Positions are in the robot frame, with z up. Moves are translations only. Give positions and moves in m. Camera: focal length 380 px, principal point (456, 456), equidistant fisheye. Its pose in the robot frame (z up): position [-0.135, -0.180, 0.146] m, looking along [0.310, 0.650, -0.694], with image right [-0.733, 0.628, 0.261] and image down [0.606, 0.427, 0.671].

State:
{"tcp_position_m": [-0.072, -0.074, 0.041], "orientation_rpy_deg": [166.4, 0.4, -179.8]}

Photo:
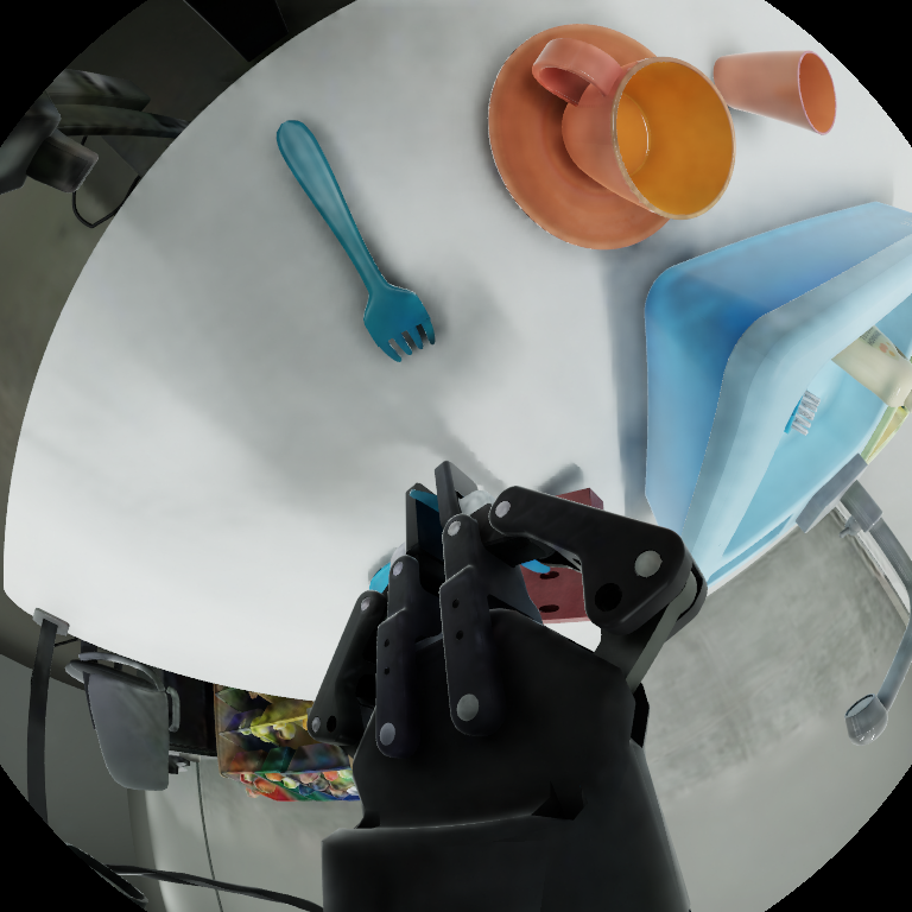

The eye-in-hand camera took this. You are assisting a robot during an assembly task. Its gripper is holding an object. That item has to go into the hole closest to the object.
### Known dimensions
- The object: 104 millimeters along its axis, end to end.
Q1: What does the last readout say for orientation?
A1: [166.4, 0.4, -179.8]
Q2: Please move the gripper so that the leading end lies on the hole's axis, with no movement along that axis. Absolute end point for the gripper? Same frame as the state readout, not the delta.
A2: [-0.070, -0.074, 0.040]
